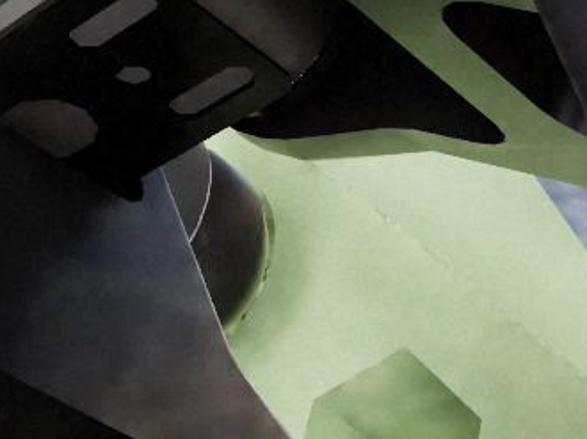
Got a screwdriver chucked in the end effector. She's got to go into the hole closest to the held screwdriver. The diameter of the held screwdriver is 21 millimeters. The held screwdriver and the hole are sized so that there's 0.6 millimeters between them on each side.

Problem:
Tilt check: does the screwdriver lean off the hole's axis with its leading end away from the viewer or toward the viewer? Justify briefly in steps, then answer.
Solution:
Leading end at (225, 282)
10 mm back along its center line: (161, 234)
If it were straight, that would be at (163, 236)
The difference has a component of 2.5 px away from the viewer
At about 5.33 px/mm, that's 2.5 / 5.33 = 0.5 mm
Its tail end leans asin(0.5 / 10) = 3° that way, so its leading end points toward the viewer
So: Toward

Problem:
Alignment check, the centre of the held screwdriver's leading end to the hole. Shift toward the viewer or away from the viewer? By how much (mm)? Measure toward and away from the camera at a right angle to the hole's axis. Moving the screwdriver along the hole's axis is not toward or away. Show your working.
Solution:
Leading end at (225, 282), hole at (202, 267)
Gap along the axis ≈ 2.0 mm
Pushed straight in, it lands at (237, 292)
Its miss has a component of 42.8 px toward the viewer
Scale that way ≈ 5.55 px/mm
Offset = 42.8 / 5.55 = 7.7 mm
So: 7.7 mm away

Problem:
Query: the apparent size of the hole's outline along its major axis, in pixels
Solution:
202

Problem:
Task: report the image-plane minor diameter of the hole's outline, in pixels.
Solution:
117

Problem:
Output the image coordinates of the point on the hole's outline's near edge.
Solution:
(253, 305)
